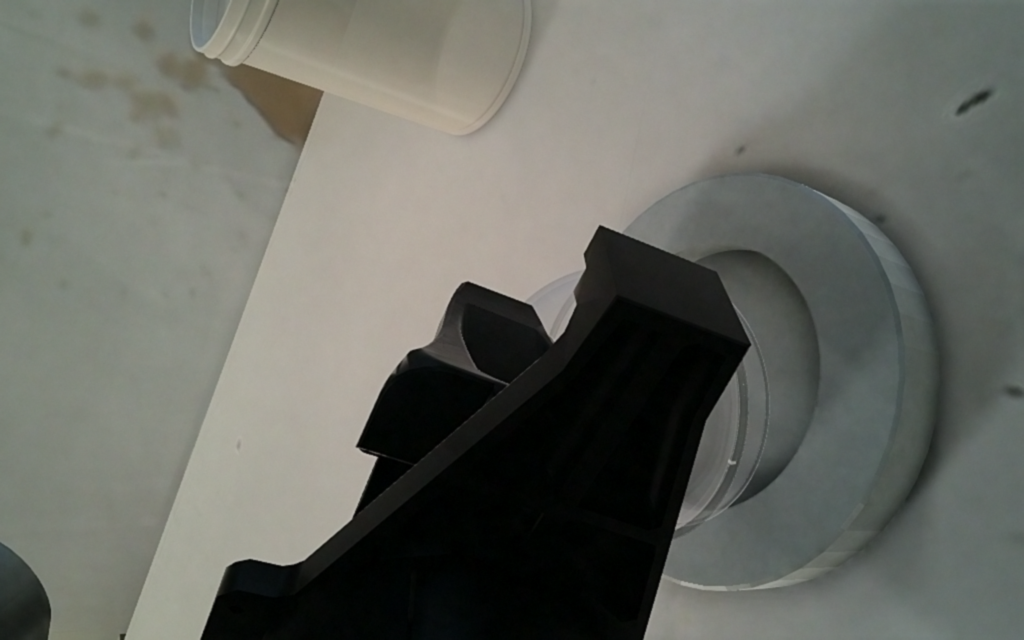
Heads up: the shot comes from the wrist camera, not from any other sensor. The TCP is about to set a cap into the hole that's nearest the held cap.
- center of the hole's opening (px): (696, 373)
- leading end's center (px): (662, 398)
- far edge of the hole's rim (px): (605, 359)
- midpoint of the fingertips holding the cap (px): (457, 370)
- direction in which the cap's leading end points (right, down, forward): [0.80, 0.05, 0.60]
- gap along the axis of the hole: 6.0 mm
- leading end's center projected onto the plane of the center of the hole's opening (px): (675, 400)
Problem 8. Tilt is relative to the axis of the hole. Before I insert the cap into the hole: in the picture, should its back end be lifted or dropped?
Lifted
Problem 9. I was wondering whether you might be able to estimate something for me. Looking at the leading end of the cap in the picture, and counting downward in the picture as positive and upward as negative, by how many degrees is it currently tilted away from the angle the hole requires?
-6°
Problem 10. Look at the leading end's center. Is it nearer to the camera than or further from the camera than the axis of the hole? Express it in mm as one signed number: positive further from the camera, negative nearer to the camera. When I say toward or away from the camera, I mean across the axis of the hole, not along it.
7.1
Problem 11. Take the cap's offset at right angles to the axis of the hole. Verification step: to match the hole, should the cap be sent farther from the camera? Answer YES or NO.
NO
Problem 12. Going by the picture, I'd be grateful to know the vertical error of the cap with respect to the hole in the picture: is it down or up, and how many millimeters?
Down, 9.7 mm
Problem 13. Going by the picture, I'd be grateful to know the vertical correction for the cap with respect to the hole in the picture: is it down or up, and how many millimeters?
Up, 9.7 mm
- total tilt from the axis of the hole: 7°
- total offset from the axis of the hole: 12.0 mm
